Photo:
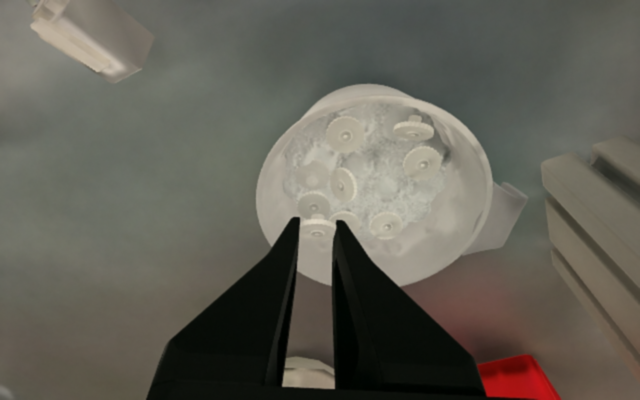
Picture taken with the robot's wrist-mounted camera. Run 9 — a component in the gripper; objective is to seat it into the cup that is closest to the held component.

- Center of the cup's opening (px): (371, 211)
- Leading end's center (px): (317, 216)
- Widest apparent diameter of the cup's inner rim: 225 px
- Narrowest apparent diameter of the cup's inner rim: 182 px
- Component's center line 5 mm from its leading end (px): (317, 228)
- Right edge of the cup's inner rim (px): (484, 206)
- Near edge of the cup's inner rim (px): (372, 103)
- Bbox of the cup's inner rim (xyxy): [261, 104, 486, 286]
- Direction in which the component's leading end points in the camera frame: [0.04, -0.86, 0.50]
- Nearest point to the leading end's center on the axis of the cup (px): (372, 217)
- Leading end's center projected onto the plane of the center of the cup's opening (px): (318, 210)
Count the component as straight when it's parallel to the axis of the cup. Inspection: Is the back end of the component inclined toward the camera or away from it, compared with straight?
The back end is inclined 26° away from the camera.
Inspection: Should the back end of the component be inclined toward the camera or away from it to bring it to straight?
The back end should be inclined 26° toward the camera.
